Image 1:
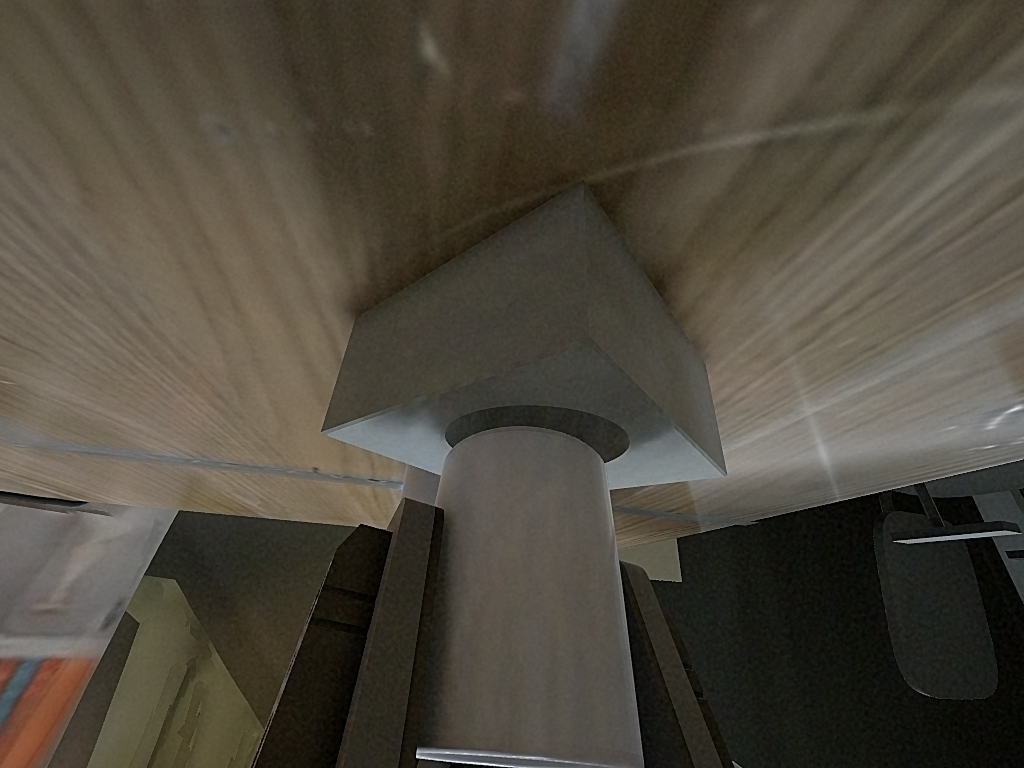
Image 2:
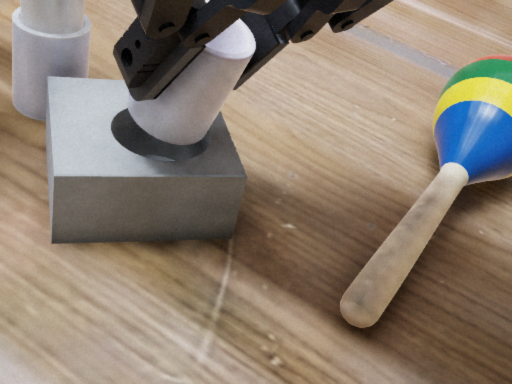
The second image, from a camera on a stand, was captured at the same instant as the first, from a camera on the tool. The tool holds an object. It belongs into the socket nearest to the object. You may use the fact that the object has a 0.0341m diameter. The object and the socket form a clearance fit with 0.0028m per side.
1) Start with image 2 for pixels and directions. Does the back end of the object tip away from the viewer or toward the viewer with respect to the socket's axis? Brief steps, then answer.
Leading end at [167, 113]
20 mm back along its center line: [187, 76]
If it were straight, that would be at [174, 68]
The difference has a component of 3.0 px toward the viewer
At about 1.27 px/mm, that's 3.0 / 1.27 = 2.4 mm
Its back end leans asin(2.4 / 20) = 7° that way, so its leading end points away from the viewer
Final answer: toward
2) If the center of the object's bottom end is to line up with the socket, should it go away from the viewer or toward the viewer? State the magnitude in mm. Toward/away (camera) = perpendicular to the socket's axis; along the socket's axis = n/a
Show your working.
Image 2: leading end at [167, 113], socket at [161, 131]
Image 1: leading end at [524, 476], socket at [535, 444]
Let g be the gap along the axis, d the offset away from image 2's camera, and s the offset to the right in image 2
s ≈ 1.2 mm
In image 2 it looks 7.1 mm out along the axis: 0.84 g + 0.55 d = 7.1
In image 1 it looks -2.2 mm across the axis (right is positive): -0.93 d - 0.37 s = -2.2
Solving: g = 7.2 mm, d = 1.9 mm
Final answer: 1.9 mm toward
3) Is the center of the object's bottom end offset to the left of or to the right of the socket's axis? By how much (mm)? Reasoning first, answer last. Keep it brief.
Leading end at [167, 113], socket at [161, 131]
Gap along the axis ≈ 7.2 mm
Pushed straight in, it lands at [165, 129]
Its miss has a component of 3.2 px to the right
Scale that way ≈ 2.53 px/mm
Offset = 3.2 / 2.53 = 1.3 mm
Final answer: 1.3 mm right
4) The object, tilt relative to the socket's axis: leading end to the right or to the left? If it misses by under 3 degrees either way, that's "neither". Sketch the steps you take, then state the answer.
Leading end at [167, 113]
20 mm back along its center line: [187, 76]
If it were straight, that would be at [174, 68]
The difference has a component of 13.8 px to the right
At about 2.69 px/mm, that's 13.8 / 2.69 = 5.1 mm
Its back end leans asin(5.1 / 20) = 15° that way, so its leading end points to the left
Final answer: left
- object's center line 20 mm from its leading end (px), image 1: [520, 576]
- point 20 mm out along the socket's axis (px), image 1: [532, 542]
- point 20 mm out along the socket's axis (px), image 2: [168, 87]
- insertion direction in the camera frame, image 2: [-0.21, 0.77, 0.60]
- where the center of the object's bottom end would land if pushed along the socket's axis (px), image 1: [525, 443]
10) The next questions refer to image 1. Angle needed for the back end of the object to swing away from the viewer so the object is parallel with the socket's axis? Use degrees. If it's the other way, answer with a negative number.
16
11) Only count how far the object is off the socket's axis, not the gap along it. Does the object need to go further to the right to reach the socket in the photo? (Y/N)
Y
